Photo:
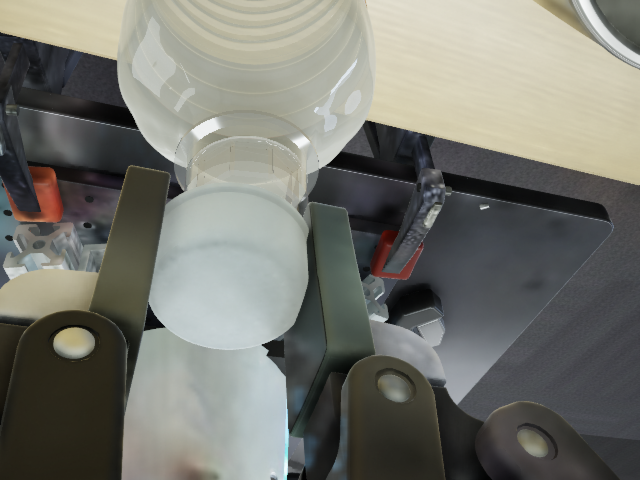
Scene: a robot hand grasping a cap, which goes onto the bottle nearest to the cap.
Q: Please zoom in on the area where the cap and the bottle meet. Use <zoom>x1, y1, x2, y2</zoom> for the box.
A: <zoom>70, 0, 410, 340</zoom>
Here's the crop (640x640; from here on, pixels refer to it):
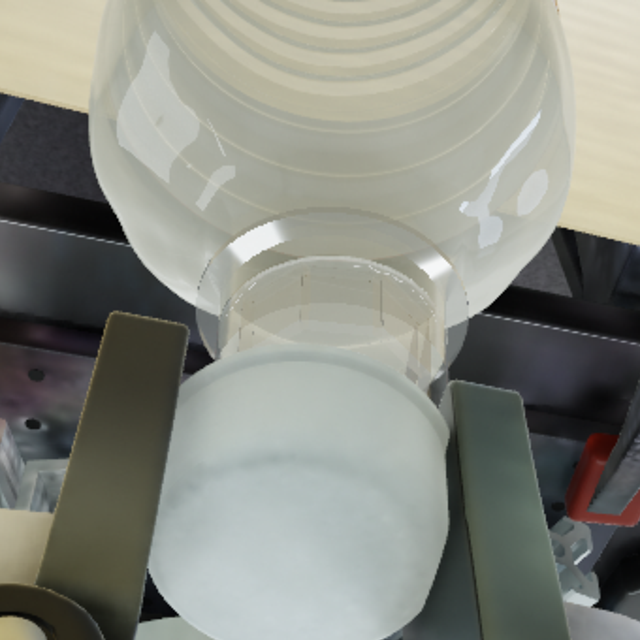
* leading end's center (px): (303, 471)
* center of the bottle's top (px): (331, 392)
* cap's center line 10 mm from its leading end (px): (299, 542)
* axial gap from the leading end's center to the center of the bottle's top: 16.9 mm
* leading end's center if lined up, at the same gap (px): (328, 516)
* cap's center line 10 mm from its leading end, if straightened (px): (299, 557)
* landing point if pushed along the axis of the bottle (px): (308, 345)
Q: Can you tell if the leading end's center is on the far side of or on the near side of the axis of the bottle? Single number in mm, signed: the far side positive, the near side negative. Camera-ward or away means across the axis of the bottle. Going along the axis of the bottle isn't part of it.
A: -6.8
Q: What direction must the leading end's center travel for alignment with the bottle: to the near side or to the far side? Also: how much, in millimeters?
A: 6.8 mm to the far side
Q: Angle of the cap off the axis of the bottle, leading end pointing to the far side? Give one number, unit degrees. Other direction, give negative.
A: 11
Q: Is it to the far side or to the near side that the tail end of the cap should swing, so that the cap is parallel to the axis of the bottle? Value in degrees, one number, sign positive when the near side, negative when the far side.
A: -11
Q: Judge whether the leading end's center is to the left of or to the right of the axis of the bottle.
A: left
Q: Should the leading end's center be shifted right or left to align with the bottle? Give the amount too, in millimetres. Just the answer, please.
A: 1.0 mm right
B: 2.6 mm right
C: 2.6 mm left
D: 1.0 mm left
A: B
